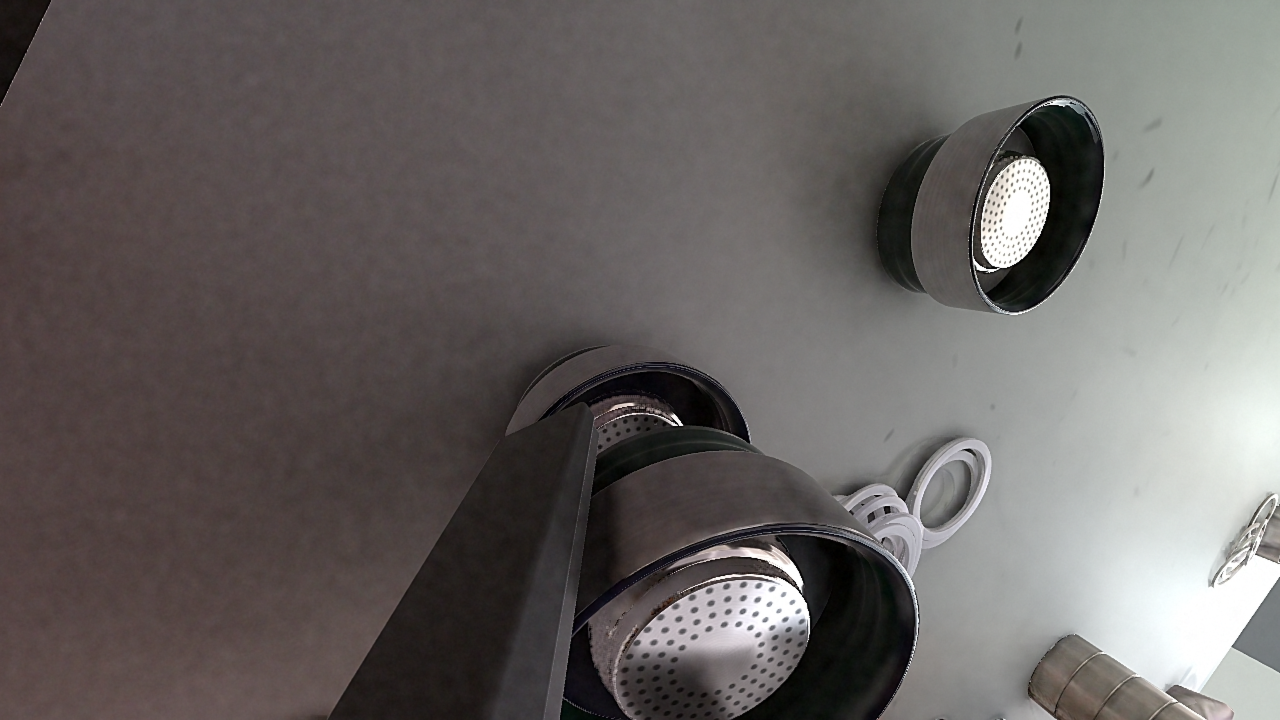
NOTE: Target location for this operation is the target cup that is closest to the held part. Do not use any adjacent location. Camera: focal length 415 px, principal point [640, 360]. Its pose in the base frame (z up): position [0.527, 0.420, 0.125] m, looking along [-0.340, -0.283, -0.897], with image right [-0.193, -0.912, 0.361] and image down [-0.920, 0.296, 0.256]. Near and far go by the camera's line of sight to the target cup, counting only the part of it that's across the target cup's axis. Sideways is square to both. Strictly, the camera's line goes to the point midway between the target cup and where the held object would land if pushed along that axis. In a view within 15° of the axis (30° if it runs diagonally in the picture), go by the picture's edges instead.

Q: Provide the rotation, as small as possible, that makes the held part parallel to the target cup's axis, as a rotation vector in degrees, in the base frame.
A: [9, 2, 0]

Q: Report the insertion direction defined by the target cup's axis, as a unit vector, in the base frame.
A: [0.00, 0.00, -1.00]

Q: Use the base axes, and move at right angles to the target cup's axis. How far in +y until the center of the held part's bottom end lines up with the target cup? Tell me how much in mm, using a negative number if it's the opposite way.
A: 0.6

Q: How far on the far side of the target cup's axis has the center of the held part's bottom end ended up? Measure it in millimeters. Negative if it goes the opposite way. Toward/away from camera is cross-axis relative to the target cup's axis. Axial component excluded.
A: 6.4

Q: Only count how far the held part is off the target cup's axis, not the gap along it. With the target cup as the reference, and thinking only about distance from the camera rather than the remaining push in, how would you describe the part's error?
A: Further from the camera than the target

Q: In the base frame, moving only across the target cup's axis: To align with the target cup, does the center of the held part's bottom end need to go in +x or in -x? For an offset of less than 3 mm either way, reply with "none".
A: +x

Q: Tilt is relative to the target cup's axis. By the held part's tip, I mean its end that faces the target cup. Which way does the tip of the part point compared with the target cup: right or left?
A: Right

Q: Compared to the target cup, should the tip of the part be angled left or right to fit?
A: Left.
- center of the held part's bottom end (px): [667, 535]
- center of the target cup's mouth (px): [642, 488]
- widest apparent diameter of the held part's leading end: 251 px
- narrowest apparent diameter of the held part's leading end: 191 px
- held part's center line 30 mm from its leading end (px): [716, 659]
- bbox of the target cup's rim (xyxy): [512, 368, 747, 596]
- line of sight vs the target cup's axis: 39°
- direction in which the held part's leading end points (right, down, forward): [-0.22, -0.32, 0.92]
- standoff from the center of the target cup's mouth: 11.6 mm
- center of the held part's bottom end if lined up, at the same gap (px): [660, 515]
